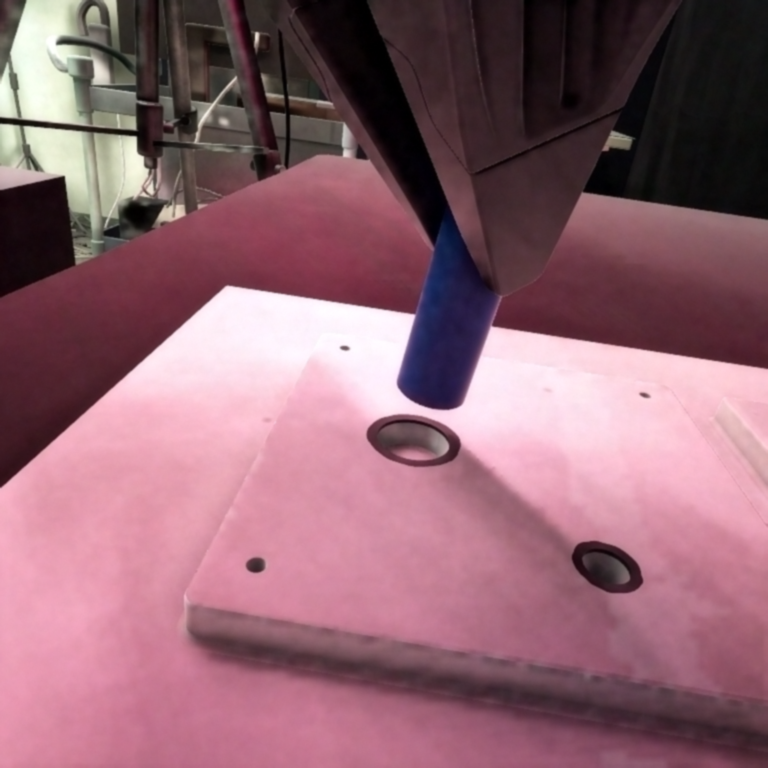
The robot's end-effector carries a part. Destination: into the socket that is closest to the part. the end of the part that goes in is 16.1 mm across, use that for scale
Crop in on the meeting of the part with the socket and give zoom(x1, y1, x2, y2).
zoom(270, 190, 630, 550)
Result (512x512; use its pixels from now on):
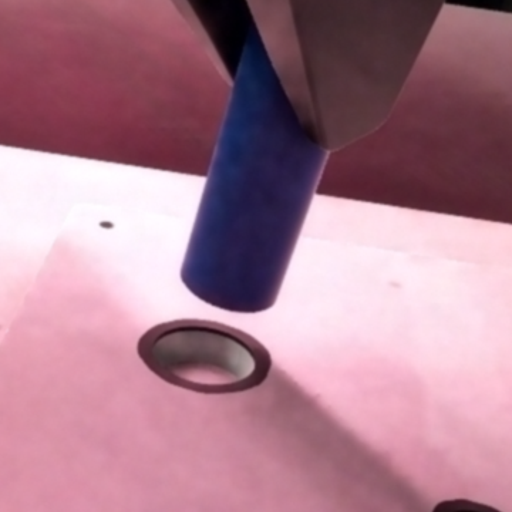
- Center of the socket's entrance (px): (204, 353)
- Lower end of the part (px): (227, 286)
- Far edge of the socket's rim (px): (209, 327)
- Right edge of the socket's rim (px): (256, 363)
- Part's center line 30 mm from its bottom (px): (284, 110)
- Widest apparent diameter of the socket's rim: 104 px
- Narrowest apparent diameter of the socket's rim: 55 px
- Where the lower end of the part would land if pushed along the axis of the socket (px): (216, 349)

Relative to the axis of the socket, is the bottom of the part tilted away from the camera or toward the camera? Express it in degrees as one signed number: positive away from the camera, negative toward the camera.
1

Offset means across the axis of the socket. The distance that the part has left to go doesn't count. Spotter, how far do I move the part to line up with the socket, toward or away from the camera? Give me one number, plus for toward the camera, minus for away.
+2.0 mm

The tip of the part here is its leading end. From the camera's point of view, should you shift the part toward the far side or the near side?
The near side

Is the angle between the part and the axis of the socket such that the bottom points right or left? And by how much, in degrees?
Left, 7 degrees

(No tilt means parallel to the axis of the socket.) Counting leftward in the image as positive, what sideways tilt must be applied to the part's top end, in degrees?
7°
